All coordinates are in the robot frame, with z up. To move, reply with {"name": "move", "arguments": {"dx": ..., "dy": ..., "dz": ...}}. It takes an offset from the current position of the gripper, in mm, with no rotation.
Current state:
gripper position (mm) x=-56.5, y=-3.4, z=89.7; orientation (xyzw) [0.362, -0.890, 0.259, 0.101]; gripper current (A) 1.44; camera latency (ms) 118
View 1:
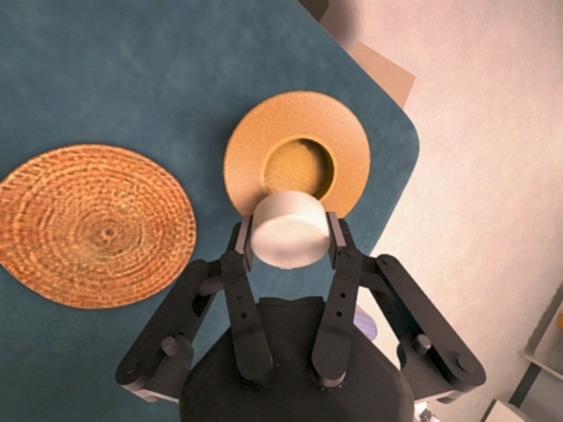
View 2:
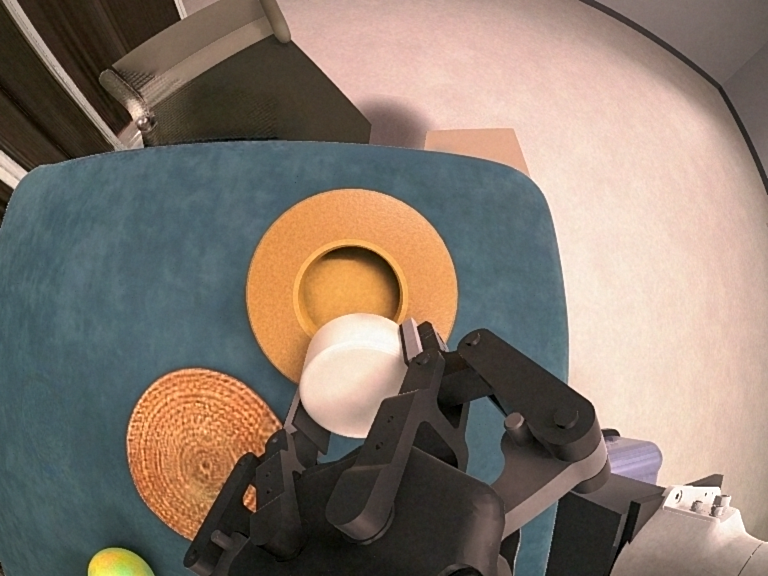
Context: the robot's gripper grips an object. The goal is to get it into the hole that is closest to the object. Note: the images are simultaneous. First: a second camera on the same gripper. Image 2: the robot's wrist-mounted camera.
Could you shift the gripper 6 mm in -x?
{"name": "move", "arguments": {"dx": -6.0, "dy": 0.0, "dz": 0.0}}
